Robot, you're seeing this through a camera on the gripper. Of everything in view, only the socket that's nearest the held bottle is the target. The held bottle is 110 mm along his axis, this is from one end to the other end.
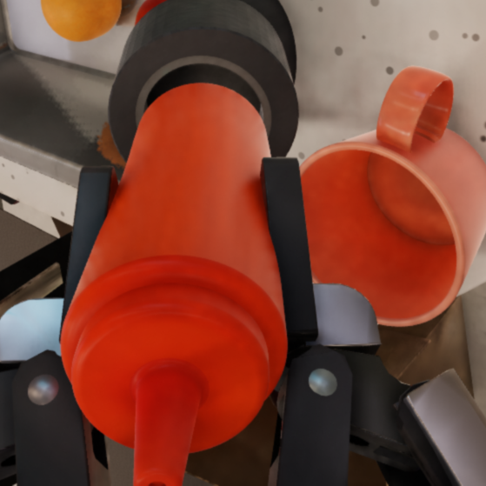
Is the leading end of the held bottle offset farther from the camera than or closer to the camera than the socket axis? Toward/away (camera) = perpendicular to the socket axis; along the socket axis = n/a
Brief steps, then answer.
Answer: Leading end at [202, 141], socket at [204, 119]
Gap along the axis ≈ 26.1 mm
Pushed straight in, it lands at [202, 101]
Its miss has a component of 17.9 px closer to the camera
Scale that way ≈ 3.05 px/mm
Offset = 17.9 / 3.05 = 5.9 mm
Answer: closer

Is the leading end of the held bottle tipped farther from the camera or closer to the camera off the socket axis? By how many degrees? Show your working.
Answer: If it were straight, the held bottle would be seen about 27° from end-on
It's seen about 24° from end-on
Its rear end leans 27 - 24 = 3° closer to the camera, so its leading end points farther from the camera
Answer: farther, 3 deg

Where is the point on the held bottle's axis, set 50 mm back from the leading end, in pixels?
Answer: [207, 242]

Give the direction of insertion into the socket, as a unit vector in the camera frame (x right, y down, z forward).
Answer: [-0.05, -0.47, 0.88]

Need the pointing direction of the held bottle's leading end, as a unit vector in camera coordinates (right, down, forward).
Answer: [-0.07, -0.42, 0.91]

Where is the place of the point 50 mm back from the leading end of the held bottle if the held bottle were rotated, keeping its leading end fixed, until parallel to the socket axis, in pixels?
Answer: [200, 256]

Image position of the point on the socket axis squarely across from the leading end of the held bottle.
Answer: [203, 161]
